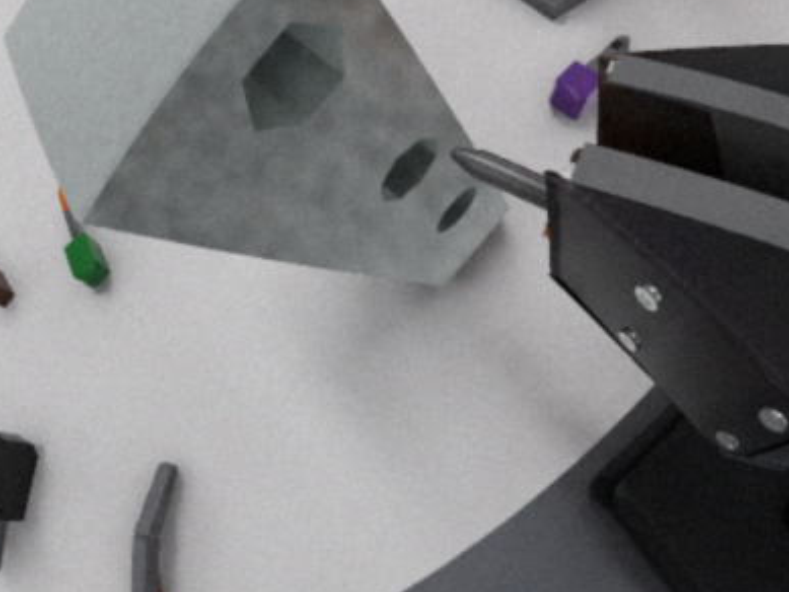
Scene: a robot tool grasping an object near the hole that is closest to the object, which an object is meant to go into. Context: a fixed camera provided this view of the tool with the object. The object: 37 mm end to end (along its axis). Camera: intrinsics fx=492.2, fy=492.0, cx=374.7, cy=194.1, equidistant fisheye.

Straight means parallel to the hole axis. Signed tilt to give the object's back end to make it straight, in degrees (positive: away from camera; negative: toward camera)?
-8°

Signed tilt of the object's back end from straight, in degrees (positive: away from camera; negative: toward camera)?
+8°

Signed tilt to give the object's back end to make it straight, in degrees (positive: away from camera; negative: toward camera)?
-8°

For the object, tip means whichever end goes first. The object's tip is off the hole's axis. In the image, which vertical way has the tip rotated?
Down

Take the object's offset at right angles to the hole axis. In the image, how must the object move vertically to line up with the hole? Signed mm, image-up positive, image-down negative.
-6.9 mm

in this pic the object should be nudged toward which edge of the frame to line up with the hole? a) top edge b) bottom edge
b

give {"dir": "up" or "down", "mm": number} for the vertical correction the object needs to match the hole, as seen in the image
{"dir": "down", "mm": 6.9}
